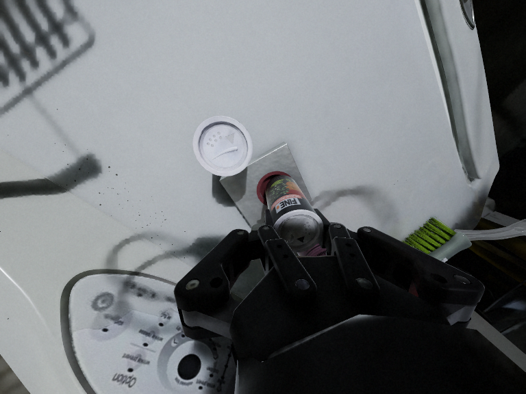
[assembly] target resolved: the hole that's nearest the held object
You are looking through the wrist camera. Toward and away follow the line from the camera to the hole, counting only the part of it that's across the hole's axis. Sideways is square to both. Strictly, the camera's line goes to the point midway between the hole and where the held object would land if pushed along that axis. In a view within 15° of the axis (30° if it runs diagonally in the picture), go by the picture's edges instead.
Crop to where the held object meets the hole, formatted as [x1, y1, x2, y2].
[230, 130, 340, 240]
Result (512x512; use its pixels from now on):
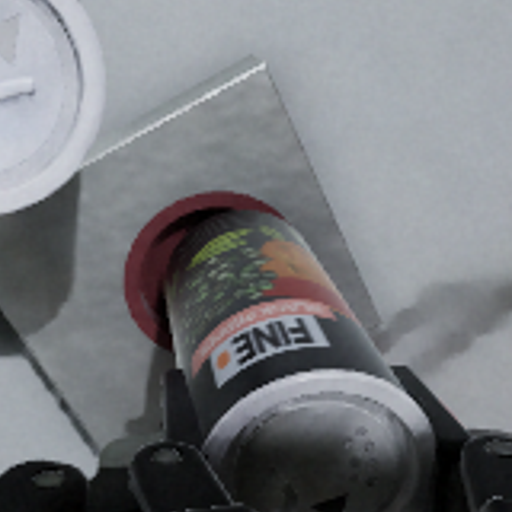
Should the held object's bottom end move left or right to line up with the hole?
Left
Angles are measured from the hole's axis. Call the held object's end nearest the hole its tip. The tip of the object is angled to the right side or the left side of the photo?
It is angled to the right side.
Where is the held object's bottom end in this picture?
x=239, y=281
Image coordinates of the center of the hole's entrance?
x=214, y=279
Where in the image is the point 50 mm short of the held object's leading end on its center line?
x=275, y=372
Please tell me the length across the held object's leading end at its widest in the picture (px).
151 px
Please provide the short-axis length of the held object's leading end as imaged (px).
135 px
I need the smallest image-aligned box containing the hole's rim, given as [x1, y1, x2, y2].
[139, 207, 289, 346]
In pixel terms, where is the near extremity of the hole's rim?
x=185, y=214
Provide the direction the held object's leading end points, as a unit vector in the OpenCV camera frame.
[-0.06, -0.43, 0.90]
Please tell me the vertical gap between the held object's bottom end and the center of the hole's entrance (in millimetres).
2.6 mm
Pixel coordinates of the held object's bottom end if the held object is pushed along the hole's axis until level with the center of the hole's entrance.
x=237, y=277
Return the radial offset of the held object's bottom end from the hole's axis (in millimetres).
6.4 mm
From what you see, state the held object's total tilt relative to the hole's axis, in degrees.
2 deg
